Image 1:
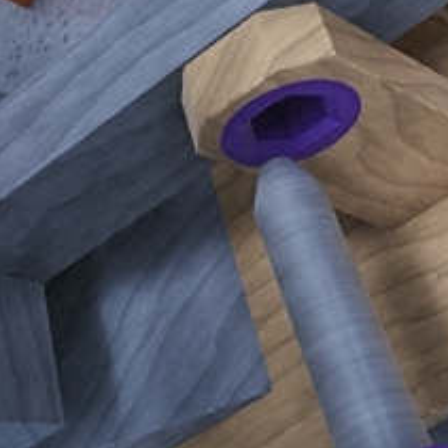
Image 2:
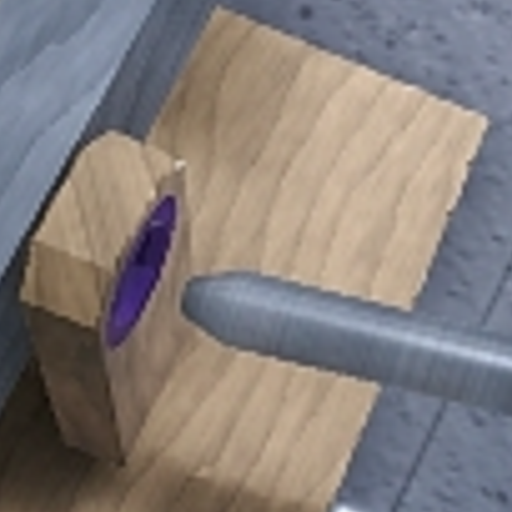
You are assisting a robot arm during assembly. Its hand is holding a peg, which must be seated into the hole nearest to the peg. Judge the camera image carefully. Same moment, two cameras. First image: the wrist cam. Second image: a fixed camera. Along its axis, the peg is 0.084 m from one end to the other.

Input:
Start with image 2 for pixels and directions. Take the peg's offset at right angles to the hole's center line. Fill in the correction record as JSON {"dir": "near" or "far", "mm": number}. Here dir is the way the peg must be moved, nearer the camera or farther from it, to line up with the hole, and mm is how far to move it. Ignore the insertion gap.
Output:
{"dir": "far", "mm": 3.9}
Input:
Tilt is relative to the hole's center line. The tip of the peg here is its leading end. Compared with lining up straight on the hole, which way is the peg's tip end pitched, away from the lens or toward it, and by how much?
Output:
Away from the lens, 4°
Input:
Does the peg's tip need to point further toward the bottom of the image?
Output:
No
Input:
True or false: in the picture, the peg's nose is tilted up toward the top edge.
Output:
False
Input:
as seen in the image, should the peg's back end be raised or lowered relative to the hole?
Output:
it should be lowered.
